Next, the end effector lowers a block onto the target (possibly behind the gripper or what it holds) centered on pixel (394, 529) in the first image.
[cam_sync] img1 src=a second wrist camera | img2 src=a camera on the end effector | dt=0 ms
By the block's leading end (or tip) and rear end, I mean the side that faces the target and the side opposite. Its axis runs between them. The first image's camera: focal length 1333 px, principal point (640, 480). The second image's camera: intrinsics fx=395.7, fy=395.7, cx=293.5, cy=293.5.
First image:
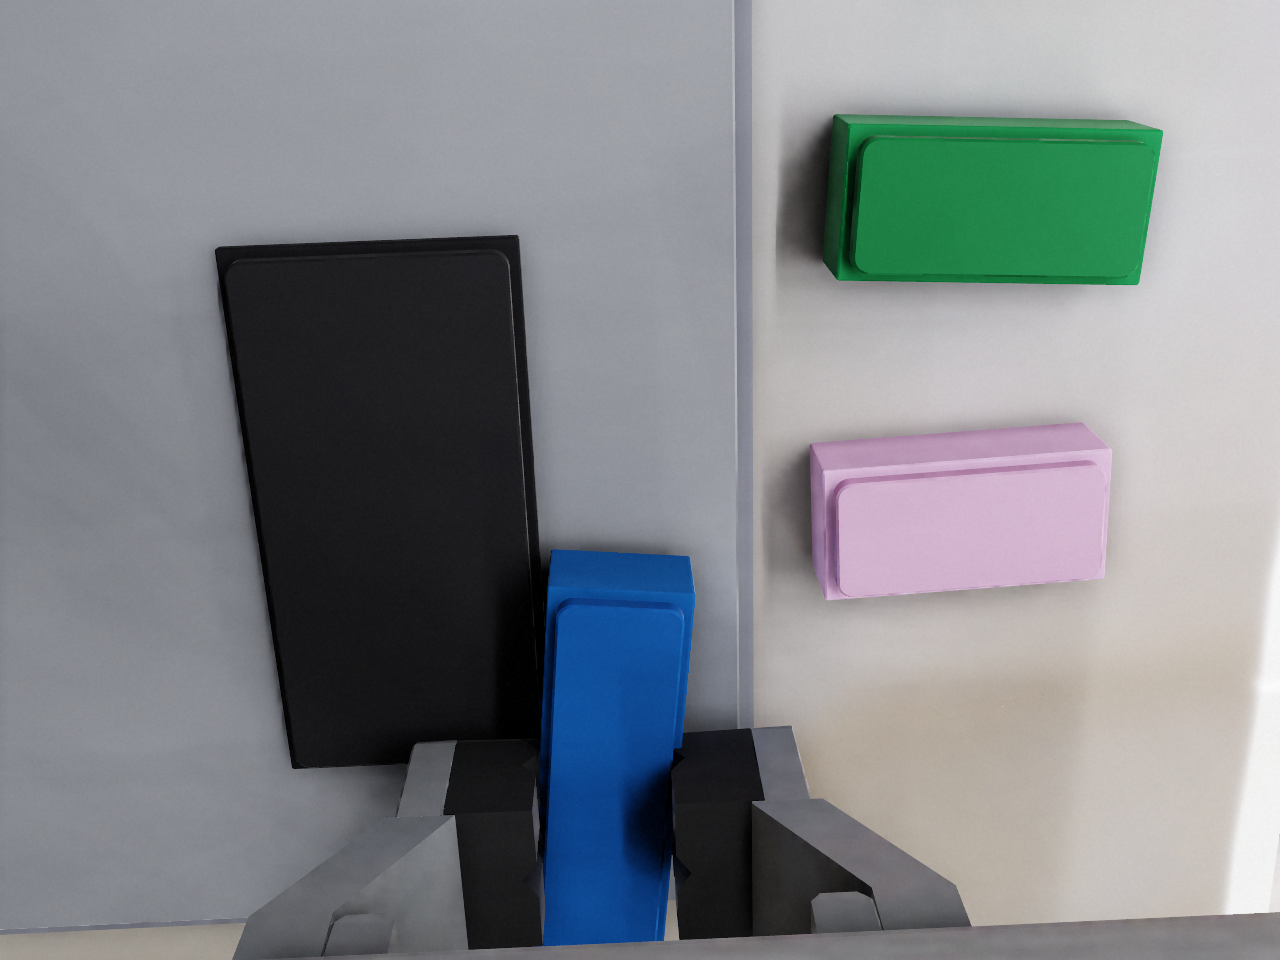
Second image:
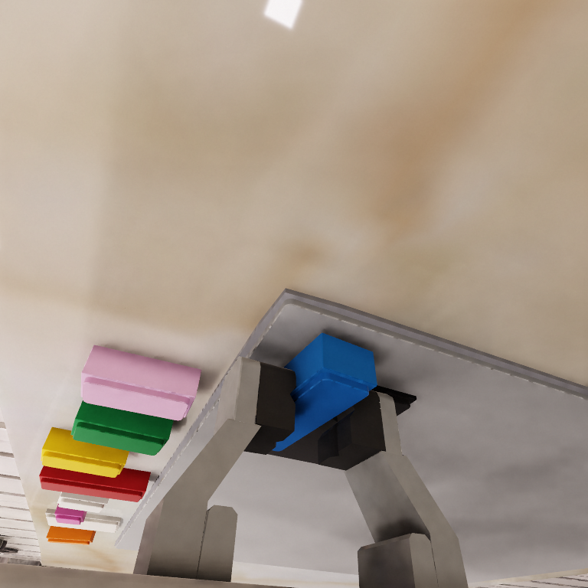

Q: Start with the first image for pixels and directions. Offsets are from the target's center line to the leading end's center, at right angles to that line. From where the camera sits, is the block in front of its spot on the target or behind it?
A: behind

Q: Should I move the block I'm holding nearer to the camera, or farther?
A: I should move it nearer.

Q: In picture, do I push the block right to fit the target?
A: No

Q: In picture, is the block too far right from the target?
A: Yes

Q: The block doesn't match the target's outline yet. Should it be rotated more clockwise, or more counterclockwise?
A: It should be rotated more counterclockwise.

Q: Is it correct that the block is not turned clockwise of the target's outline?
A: No

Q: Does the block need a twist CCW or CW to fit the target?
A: It needs a 6° twist CCW.

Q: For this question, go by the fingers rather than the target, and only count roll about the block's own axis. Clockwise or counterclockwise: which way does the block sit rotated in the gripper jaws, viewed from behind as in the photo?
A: Clockwise

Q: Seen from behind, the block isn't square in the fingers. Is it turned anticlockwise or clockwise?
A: clockwise

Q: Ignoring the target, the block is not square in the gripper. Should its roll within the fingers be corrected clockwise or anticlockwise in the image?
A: Anticlockwise
